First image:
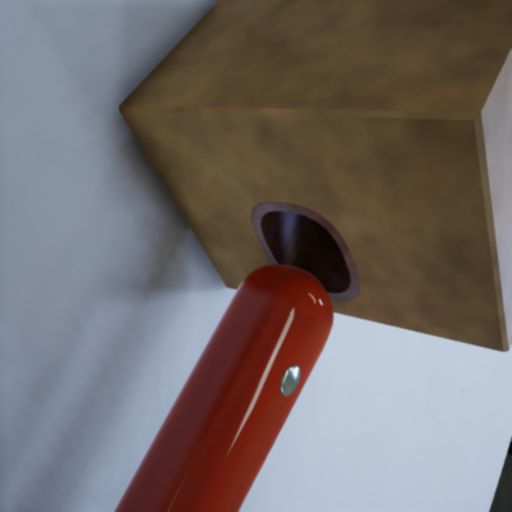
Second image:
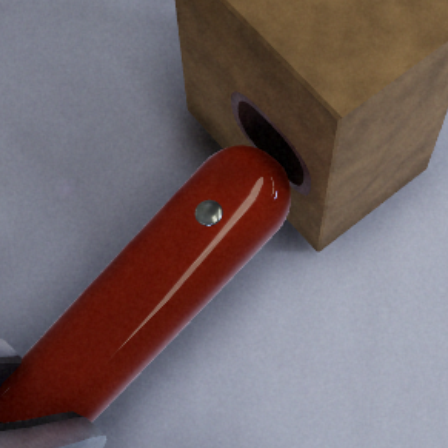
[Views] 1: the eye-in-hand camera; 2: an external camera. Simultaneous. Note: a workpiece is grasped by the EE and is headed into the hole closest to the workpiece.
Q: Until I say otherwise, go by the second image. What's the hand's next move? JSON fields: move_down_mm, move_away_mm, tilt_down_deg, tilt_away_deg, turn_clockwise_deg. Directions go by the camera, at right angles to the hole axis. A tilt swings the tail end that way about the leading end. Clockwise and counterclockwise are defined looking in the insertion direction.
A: {"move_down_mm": -3.1, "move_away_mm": 1.0, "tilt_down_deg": -10, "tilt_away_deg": -1, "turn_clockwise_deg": 0}
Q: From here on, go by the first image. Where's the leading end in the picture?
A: (305, 274)
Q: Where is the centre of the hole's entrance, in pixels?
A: (305, 254)
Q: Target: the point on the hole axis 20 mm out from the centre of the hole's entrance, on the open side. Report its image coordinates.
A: (244, 357)
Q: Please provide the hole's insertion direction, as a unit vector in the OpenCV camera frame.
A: [0.47, -0.74, 0.48]
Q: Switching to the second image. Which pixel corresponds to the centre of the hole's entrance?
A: (270, 143)
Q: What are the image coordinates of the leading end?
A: (274, 161)
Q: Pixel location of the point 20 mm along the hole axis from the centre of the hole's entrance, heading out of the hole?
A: (183, 205)
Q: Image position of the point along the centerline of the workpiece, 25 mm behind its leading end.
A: (180, 260)
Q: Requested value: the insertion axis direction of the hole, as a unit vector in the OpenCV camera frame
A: [0.77, -0.57, 0.29]
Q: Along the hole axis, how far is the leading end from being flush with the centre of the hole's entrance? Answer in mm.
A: 1.7 mm
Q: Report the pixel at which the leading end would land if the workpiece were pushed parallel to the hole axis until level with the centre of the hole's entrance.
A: (281, 156)
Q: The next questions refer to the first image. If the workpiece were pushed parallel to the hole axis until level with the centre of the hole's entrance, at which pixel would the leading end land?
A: (310, 267)
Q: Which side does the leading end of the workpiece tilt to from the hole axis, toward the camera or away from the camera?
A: Toward
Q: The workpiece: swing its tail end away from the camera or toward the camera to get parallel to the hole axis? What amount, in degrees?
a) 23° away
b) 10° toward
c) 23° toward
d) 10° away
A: b
